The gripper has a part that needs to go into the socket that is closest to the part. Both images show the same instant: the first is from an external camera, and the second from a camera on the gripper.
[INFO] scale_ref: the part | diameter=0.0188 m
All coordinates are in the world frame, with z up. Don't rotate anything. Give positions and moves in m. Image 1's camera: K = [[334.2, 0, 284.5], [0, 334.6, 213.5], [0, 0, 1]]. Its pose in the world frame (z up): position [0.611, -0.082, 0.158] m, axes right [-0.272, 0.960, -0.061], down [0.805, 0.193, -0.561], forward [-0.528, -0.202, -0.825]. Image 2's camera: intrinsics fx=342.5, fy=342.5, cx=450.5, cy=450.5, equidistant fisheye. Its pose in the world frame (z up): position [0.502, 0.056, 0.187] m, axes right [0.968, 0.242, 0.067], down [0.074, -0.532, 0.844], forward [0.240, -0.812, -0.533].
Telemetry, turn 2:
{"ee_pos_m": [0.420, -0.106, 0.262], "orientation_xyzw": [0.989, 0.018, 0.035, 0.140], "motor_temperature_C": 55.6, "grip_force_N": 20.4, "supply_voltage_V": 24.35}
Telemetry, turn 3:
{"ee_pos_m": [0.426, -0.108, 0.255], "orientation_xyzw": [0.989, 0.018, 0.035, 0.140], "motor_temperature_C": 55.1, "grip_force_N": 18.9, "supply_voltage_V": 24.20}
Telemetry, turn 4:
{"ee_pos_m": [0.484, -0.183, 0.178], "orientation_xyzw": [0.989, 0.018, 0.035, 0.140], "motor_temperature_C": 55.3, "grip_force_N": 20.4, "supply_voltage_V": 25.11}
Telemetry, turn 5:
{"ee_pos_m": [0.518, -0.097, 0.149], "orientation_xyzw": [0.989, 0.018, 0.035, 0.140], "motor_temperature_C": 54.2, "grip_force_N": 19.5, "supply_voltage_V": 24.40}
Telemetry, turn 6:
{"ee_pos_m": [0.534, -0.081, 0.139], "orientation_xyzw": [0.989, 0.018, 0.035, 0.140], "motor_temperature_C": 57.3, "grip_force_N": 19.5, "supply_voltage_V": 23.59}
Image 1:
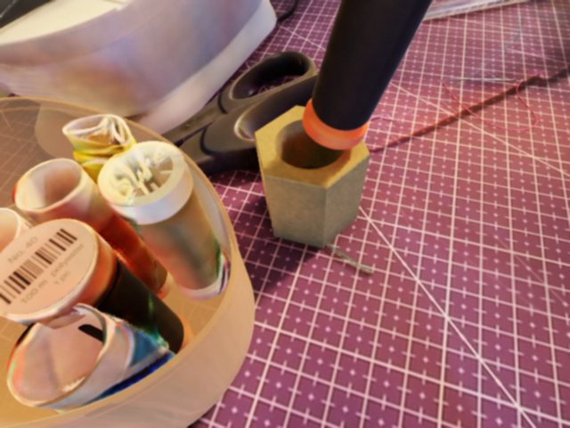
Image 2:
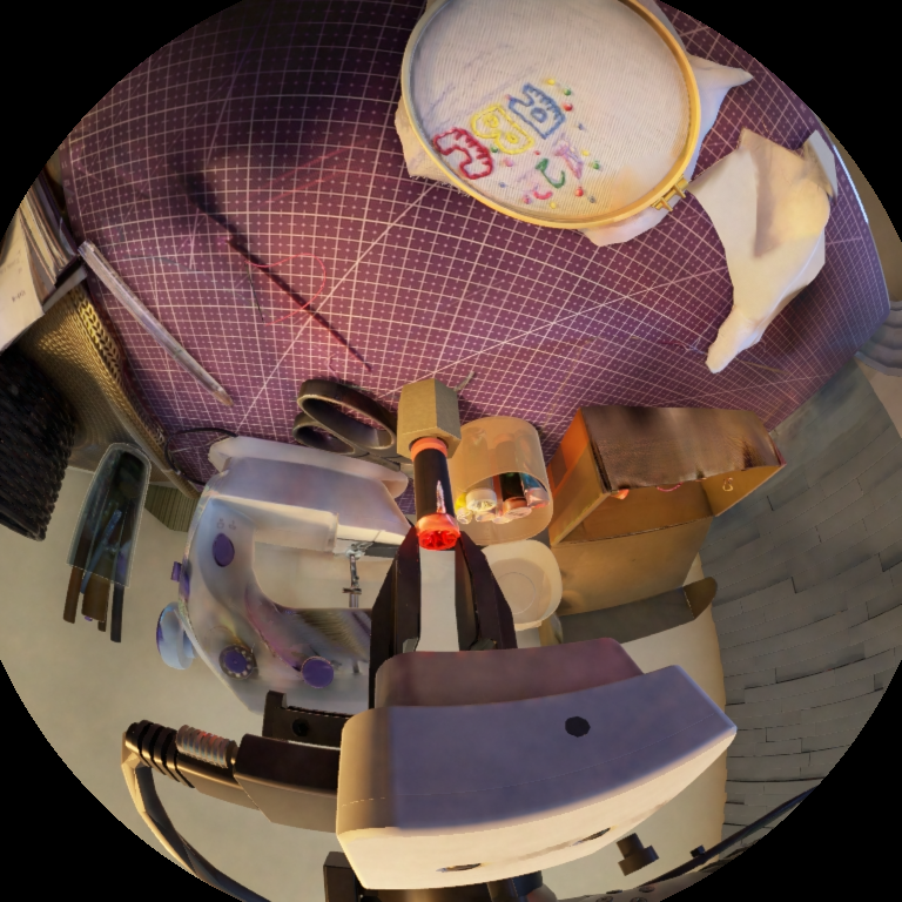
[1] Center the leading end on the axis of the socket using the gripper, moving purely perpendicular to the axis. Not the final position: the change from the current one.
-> [0.001, -0.007, 0.000]
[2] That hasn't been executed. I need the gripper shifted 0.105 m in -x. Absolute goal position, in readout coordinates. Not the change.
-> [0.429, -0.081, 0.139]
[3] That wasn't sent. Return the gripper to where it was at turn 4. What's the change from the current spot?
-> [-0.050, -0.102, 0.039]
